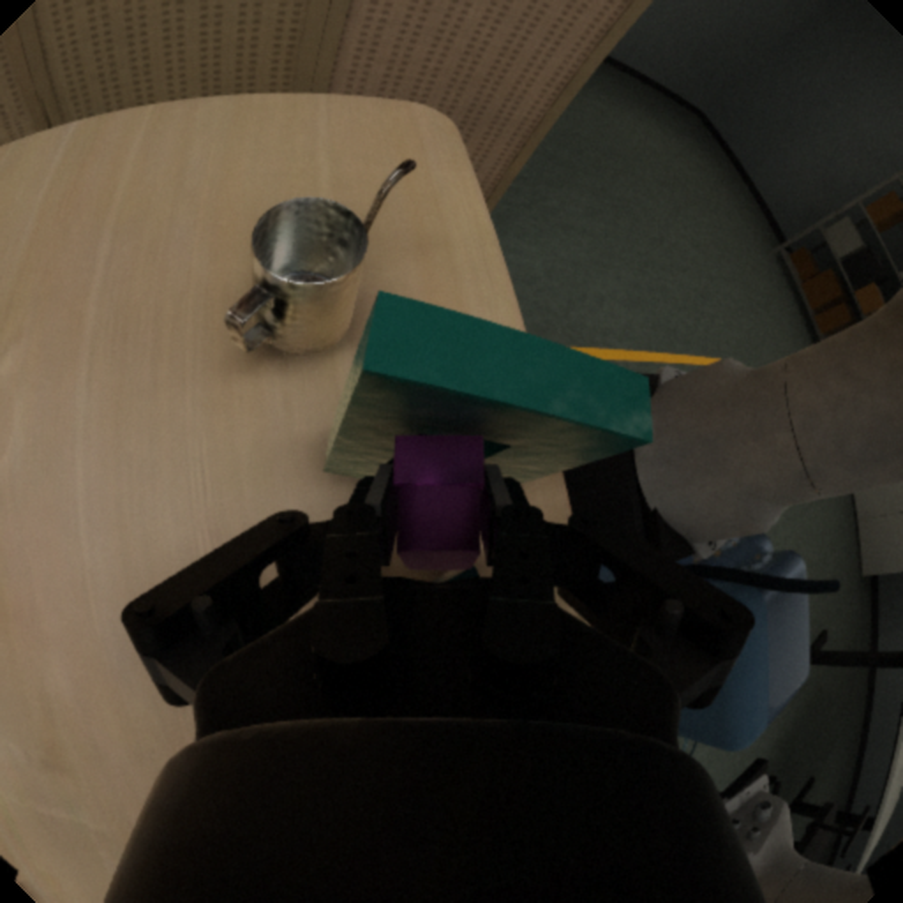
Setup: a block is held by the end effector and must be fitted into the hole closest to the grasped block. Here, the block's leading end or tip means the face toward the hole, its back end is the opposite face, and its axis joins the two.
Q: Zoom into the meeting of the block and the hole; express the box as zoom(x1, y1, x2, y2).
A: zoom(300, 340, 560, 600)
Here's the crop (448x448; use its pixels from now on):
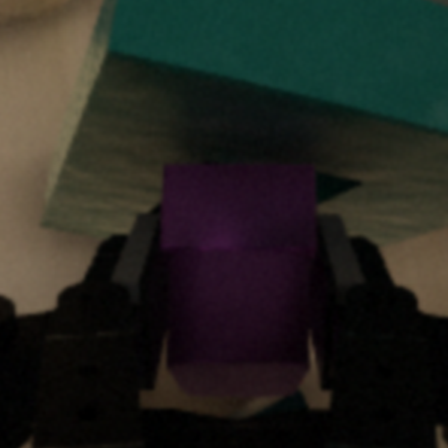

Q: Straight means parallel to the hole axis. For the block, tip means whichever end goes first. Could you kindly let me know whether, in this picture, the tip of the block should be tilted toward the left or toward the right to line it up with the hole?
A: The tip should be tilted toward the right.

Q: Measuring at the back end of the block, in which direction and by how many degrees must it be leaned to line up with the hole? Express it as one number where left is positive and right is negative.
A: +5°

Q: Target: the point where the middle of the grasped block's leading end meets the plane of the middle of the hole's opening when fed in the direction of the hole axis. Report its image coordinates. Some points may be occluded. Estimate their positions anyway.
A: x=242, y=187

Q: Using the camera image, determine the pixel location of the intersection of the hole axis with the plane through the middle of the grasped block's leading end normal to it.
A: x=238, y=229

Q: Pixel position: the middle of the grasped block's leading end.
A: x=239, y=218

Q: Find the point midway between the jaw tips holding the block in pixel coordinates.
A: x=238, y=267

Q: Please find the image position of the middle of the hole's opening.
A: x=241, y=200

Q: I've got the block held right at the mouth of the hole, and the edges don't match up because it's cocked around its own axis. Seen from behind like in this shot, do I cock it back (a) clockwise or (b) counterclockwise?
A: a

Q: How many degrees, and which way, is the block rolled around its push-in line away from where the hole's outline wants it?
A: 20° counterclockwise.

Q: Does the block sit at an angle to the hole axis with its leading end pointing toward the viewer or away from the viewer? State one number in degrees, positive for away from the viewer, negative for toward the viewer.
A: +7

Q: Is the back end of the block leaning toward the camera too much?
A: Yes

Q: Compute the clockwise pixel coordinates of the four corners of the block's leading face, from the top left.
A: x=162, y=162, x=315, y=163, x=293, y=257, x=184, y=257

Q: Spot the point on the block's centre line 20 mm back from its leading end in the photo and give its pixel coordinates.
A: x=238, y=300

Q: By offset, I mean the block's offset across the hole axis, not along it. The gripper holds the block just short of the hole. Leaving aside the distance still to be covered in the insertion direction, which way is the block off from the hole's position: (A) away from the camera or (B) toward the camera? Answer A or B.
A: B
